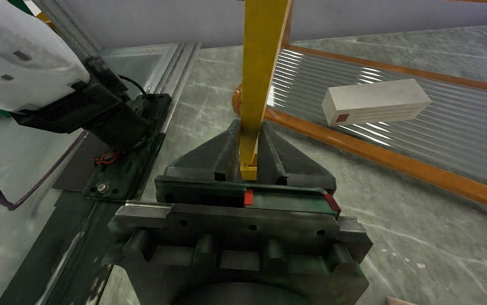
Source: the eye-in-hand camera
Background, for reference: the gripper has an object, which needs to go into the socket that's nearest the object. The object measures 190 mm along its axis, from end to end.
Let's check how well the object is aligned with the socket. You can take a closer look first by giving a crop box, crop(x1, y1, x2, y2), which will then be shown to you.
crop(200, 120, 300, 220)
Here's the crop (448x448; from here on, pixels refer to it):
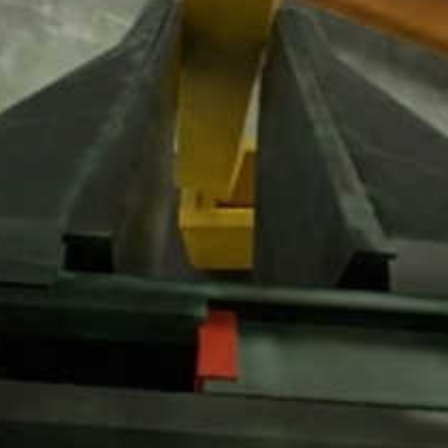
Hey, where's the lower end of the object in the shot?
(209, 173)
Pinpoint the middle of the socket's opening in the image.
(231, 180)
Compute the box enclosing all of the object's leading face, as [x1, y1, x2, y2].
[177, 143, 240, 203]
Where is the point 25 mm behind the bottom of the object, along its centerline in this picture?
(215, 131)
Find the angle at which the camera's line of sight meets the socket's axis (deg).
28
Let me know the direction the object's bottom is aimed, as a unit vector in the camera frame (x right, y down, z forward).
[-0.04, 0.41, 0.91]
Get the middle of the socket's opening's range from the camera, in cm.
19.7 cm
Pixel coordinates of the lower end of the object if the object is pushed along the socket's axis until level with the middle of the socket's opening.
(210, 179)
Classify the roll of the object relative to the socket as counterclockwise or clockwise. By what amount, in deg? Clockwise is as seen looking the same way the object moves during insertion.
15° clockwise
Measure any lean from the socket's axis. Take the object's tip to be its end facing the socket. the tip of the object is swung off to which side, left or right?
left
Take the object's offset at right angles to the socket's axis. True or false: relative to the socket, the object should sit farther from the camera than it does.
False
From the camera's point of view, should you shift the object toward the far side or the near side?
The near side
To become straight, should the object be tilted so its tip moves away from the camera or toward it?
It should be tilted so its tip moves toward the camera.
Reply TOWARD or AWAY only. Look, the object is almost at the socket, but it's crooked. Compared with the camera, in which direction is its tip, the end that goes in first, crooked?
AWAY
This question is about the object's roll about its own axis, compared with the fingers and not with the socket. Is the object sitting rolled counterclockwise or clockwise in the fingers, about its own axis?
clockwise
